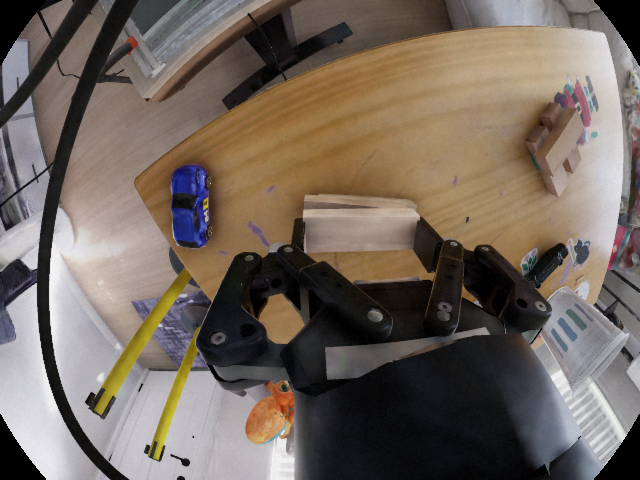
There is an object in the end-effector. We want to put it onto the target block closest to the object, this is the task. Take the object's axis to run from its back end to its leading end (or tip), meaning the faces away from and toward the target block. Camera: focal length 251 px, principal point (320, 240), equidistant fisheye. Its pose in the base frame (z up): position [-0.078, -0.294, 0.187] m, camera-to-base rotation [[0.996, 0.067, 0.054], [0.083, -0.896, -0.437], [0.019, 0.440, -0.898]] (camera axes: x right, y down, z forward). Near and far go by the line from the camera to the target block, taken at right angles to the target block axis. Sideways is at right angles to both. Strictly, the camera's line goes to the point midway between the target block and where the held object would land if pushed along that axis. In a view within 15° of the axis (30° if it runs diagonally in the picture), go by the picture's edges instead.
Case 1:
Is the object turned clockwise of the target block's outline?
No.
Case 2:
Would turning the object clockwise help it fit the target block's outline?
Yes.
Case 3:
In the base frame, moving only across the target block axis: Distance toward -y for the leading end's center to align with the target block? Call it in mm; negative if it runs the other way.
-1.7
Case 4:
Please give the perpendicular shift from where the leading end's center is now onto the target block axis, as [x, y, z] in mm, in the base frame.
[-1.1, 1.7, 0.0]
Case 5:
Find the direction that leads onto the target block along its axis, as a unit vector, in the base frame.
[0.00, 0.00, -1.00]
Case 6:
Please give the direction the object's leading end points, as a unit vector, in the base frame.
[-0.01, 0.02, -1.00]
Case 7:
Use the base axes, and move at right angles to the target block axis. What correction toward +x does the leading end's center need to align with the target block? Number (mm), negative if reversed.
-1.1
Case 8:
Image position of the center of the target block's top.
(357, 222)
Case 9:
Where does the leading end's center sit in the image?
(359, 225)
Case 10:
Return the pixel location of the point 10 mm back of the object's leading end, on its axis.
(361, 231)
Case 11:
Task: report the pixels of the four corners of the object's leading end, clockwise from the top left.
(303, 209), (412, 208), (407, 239), (304, 242)
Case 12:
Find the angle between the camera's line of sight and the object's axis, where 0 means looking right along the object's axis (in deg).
26
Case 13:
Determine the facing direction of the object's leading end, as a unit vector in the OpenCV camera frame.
[-0.03, -0.46, 0.89]
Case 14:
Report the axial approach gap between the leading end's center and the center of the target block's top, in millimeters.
0.8
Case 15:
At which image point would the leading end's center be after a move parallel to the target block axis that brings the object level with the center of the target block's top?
(358, 224)
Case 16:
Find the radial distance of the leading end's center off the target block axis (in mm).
2.0
